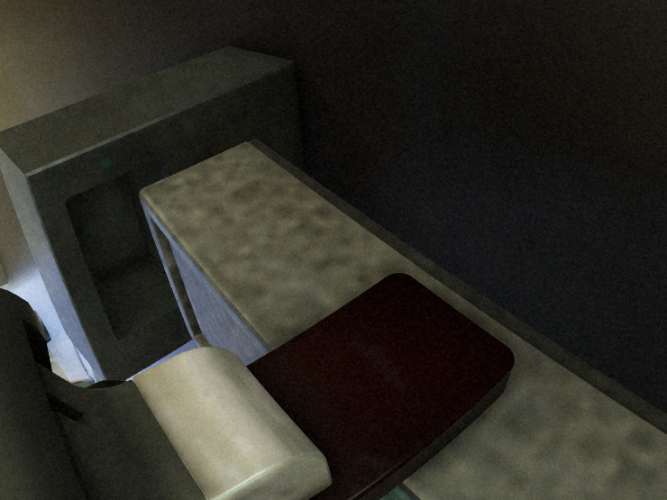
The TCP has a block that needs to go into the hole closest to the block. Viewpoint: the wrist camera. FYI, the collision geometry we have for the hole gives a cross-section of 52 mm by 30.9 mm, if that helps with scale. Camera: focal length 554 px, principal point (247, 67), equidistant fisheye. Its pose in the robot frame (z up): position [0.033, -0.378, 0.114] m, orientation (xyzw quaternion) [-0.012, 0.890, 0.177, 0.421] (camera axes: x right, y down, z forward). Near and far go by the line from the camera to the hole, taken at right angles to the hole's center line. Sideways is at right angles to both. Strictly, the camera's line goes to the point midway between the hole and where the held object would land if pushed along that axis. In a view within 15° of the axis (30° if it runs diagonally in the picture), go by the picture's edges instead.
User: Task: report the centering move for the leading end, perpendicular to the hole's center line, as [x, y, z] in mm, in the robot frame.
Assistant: [0.0, 15.7, 7.6]
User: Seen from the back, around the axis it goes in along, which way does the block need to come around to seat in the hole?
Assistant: Clockwise
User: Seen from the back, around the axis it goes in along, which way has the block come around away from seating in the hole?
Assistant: Counterclockwise
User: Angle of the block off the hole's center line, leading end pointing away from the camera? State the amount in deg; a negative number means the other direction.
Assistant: 1
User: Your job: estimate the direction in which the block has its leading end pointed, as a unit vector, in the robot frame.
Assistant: [0.98, -0.08, -0.16]
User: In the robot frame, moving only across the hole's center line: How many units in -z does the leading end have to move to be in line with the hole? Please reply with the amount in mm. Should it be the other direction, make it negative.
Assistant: -7.6
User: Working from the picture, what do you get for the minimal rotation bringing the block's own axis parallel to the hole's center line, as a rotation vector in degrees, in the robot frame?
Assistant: [0, -9, 5]
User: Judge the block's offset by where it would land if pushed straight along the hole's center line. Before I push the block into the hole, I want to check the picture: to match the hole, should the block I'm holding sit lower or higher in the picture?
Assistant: lower
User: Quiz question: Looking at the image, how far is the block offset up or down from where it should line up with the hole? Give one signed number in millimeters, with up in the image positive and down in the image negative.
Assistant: +14.5 mm
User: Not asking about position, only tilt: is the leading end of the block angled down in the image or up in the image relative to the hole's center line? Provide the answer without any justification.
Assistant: Up
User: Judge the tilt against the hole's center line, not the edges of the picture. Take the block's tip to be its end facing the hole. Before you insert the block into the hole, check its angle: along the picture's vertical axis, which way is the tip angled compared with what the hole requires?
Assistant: Up
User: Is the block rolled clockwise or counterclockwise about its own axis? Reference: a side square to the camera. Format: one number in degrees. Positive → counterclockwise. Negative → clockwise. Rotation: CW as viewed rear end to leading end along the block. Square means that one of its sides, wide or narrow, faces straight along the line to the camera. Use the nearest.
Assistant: -21
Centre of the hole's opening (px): (137, 254)
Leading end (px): (217, 244)
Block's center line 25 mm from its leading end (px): (278, 307)
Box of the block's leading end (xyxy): [134, 133, 279, 335]
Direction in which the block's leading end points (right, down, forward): [-0.53, -0.29, 0.80]
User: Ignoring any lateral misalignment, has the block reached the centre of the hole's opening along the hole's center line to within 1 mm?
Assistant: No
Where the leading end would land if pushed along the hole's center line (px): (148, 197)
